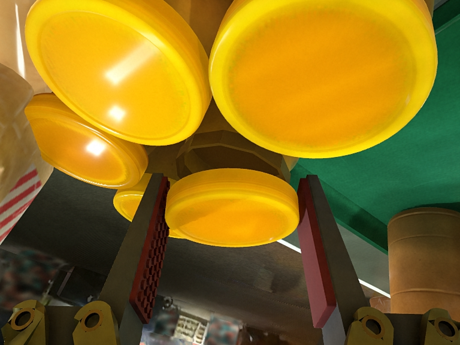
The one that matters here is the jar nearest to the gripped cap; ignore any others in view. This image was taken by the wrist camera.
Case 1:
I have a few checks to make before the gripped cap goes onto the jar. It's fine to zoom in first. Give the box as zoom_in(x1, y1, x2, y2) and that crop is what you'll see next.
zoom_in(130, 50, 370, 290)
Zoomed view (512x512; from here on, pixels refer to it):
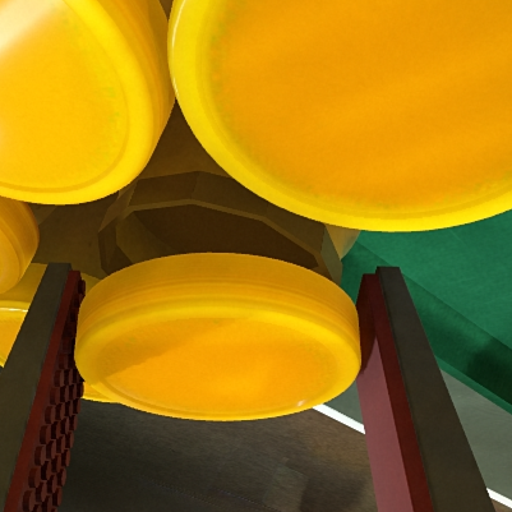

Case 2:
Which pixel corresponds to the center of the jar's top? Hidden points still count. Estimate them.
(213, 280)

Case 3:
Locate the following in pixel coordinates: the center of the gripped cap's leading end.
(217, 330)

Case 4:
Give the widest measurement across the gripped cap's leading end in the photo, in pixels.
279 px

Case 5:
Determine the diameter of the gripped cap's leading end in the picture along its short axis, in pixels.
130 px

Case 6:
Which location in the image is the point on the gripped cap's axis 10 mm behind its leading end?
(217, 373)

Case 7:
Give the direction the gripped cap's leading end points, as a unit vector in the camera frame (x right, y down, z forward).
[0.02, -0.83, 0.55]

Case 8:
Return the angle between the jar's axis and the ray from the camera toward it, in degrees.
59°

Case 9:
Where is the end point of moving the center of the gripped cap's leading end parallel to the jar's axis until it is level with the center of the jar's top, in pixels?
(226, 297)

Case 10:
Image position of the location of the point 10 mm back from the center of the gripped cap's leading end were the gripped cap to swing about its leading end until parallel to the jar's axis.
(206, 372)

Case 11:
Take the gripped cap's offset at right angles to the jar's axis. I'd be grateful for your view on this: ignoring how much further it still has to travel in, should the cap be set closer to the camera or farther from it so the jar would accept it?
closer

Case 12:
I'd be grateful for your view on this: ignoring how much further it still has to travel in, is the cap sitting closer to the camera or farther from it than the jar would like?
farther

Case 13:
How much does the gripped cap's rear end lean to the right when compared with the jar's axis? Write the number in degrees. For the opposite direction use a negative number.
12
